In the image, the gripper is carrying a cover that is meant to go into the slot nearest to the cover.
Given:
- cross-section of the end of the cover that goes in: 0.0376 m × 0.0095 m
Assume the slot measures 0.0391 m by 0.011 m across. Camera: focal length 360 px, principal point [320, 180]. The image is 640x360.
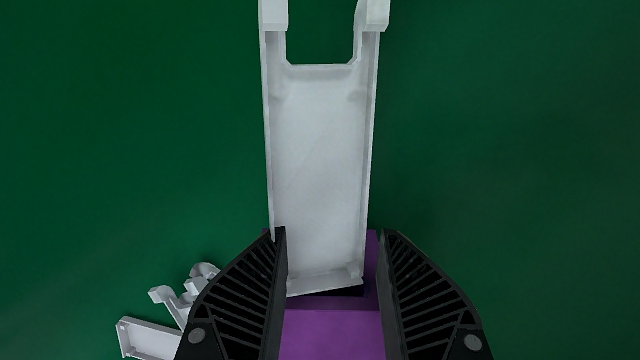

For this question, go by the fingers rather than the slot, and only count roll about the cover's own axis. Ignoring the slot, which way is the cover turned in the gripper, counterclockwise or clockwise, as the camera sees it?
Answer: It's turned counterclockwise in the gripper.
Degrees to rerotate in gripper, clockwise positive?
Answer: +17°
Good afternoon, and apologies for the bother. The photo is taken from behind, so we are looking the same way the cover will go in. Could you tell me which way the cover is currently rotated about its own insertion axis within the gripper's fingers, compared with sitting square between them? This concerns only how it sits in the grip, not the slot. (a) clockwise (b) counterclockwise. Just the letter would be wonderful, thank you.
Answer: b
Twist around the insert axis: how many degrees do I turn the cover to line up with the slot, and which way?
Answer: 15°, clockwise
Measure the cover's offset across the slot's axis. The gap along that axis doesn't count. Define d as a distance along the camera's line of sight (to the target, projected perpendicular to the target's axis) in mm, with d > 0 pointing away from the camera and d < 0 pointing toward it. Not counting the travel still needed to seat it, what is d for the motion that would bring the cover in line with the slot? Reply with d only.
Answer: 2.7
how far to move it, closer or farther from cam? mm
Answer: farther, 2.7 mm
